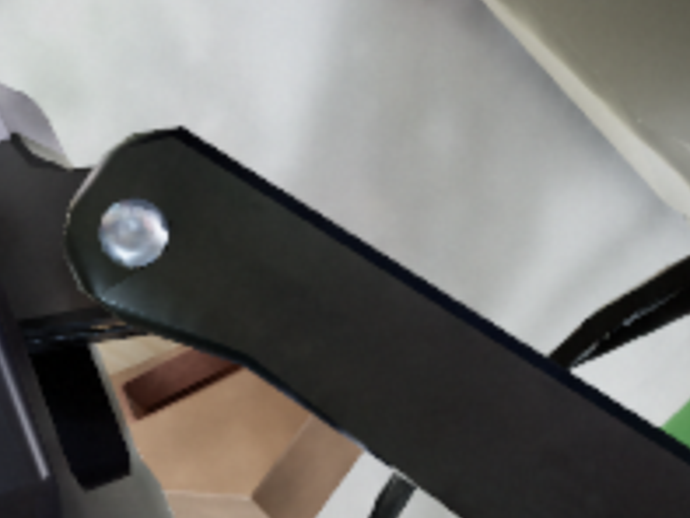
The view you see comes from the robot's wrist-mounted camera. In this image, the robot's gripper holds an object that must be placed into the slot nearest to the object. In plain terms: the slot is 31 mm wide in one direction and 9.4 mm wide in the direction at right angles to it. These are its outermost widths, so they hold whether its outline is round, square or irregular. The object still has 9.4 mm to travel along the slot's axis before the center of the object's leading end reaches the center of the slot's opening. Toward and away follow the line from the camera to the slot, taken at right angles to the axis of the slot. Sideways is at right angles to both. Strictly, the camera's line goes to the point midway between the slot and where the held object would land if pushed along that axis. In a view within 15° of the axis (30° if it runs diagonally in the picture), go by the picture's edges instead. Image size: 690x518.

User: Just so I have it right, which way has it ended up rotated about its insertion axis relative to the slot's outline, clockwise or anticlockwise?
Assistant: Clockwise
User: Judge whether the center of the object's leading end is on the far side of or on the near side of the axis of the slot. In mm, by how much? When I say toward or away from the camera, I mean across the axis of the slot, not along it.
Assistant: 4.8 mm to the far side
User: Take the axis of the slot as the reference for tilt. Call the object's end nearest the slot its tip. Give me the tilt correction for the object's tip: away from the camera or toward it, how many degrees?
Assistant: Toward the camera, 12°
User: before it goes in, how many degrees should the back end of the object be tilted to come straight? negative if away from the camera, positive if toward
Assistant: -12°
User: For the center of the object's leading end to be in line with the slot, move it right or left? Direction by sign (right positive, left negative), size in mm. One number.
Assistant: 3.6
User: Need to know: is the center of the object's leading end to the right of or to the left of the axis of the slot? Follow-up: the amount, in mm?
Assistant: 3.6 mm left
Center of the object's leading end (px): (150, 344)
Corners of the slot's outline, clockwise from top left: (121, 385), (255, 316), (273, 353), (135, 422)
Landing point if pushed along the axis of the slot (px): (168, 365)
